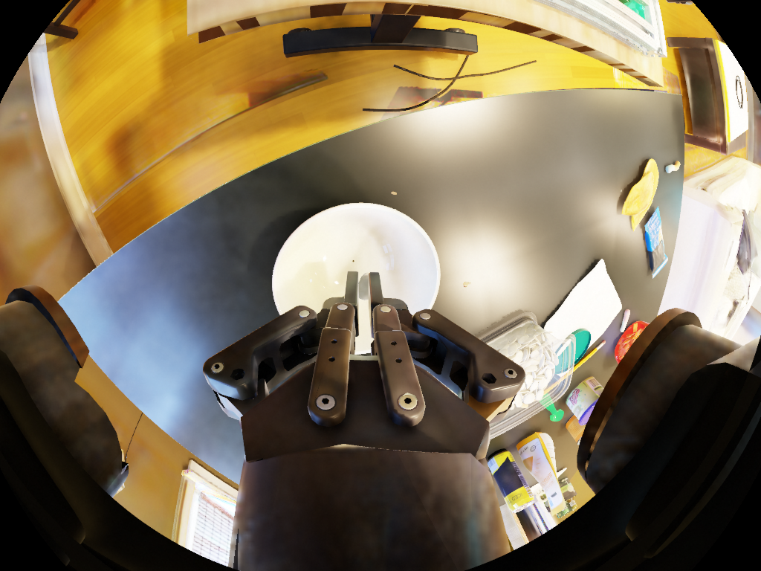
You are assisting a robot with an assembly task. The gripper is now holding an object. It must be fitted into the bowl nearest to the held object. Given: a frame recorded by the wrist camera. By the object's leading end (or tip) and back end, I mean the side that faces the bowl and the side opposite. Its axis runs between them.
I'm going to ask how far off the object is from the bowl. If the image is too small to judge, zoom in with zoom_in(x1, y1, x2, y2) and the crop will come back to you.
zoom_in(220, 100, 510, 390)
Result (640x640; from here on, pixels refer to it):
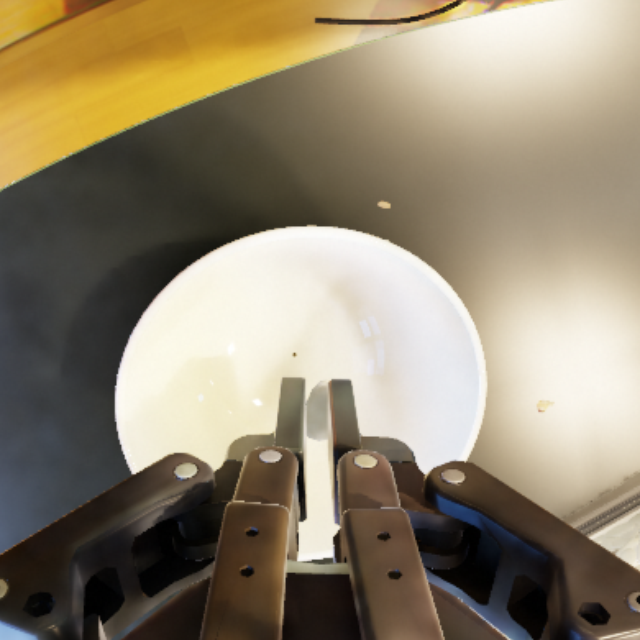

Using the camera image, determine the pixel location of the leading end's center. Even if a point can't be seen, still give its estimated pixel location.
(322, 408)

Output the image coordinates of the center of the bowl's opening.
(307, 417)

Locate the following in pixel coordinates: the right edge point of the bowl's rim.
(478, 367)

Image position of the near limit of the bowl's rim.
(256, 245)

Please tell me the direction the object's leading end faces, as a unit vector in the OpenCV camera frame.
[-0.13, -0.54, 0.83]

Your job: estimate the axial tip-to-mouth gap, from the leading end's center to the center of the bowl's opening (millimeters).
8 mm

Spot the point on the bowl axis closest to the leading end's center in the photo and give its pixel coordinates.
(311, 431)

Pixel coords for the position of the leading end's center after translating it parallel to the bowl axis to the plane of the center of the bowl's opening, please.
(318, 395)

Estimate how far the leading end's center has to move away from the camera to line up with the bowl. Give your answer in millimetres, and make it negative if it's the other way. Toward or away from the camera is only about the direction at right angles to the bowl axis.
6

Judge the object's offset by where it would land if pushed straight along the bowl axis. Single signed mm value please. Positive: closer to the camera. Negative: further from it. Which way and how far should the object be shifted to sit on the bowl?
-6

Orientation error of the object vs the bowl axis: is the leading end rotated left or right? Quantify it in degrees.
Right, 5°
